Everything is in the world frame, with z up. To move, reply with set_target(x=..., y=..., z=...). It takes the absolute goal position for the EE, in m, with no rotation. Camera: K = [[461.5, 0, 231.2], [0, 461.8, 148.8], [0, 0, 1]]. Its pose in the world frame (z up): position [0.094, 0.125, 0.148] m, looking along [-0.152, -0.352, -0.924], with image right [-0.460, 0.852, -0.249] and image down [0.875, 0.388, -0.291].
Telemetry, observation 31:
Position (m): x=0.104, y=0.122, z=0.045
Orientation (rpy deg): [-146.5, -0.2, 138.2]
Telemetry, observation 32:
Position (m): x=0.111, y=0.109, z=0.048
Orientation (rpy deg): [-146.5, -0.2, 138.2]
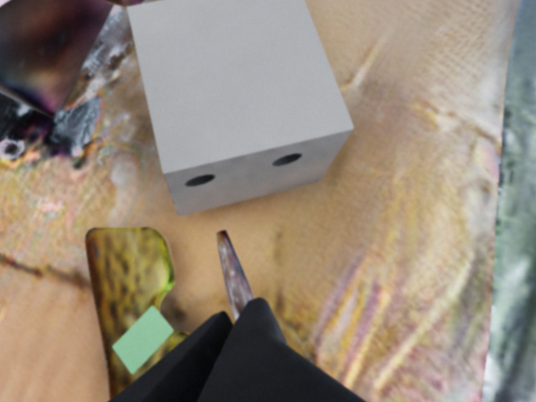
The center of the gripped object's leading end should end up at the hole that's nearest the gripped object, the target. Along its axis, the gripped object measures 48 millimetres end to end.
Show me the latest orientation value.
[-146.5, -0.2, 138.2]
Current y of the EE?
0.109 m
